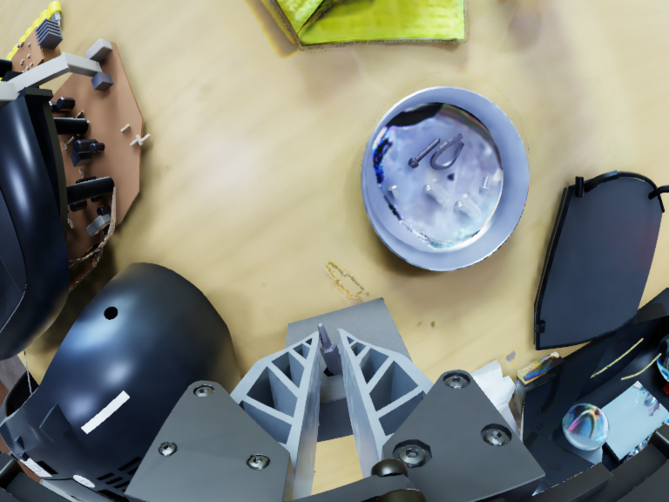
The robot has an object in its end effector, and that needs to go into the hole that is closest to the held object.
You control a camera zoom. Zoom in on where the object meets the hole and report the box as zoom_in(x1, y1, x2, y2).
zoom_in(290, 300, 390, 400)
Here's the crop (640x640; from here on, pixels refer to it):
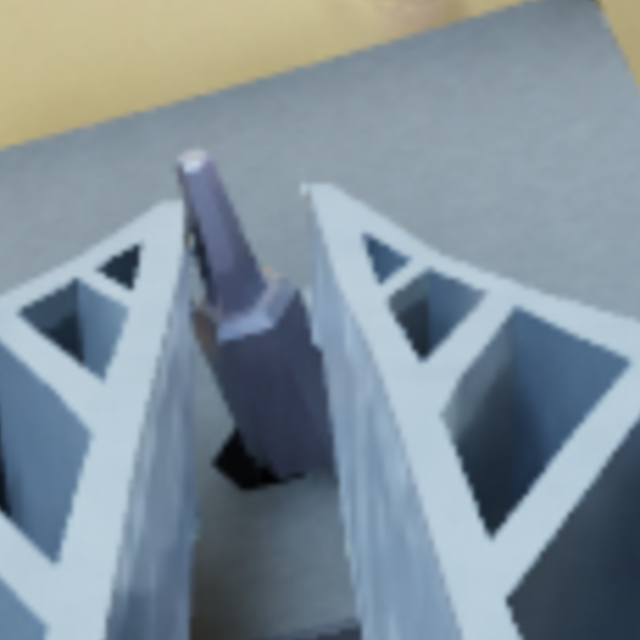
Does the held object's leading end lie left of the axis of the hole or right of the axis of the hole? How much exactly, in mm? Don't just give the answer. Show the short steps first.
Leading end at [304, 447], hole at [270, 449]
Gap along the axis ≈ 0.7 mm
Pushed straight in, it lands at [307, 454]
Its miss has a component of 32.2 px right
Scale that way ≈ 15.08 px/mm
Offset = 32.2 / 15.08 = 2.1 mm
Answer: 2.1 mm right
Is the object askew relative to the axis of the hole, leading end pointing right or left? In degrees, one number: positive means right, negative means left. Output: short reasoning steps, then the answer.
Leading end at [304, 447]
20 mm back along its center line: [206, 217]
If it were straight, that would be at [215, 212]
The difference has a component of 10.5 px left
At about 16.53 px/mm, that's 10.5 / 16.53 = 0.6 mm
Its rear end leans asin(0.6 / 20) = 2° that way, so its leading end points right
Answer: 2
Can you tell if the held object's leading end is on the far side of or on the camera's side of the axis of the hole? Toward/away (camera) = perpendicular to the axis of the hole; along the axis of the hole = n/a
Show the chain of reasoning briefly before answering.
Leading end at [304, 447], hole at [270, 449]
Gap along the axis ≈ 0.7 mm
Pushed straight in, it lands at [307, 454]
Its miss has a component of 18.1 px towards the camera
Scale that way ≈ 9.55 px/mm
Offset = 18.1 / 9.55 = 1.9 mm
Answer: Camera's side
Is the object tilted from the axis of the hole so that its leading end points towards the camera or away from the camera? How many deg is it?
0°
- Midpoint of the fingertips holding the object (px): [255, 312]
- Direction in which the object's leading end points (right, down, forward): [0.30, 0.89, 0.33]
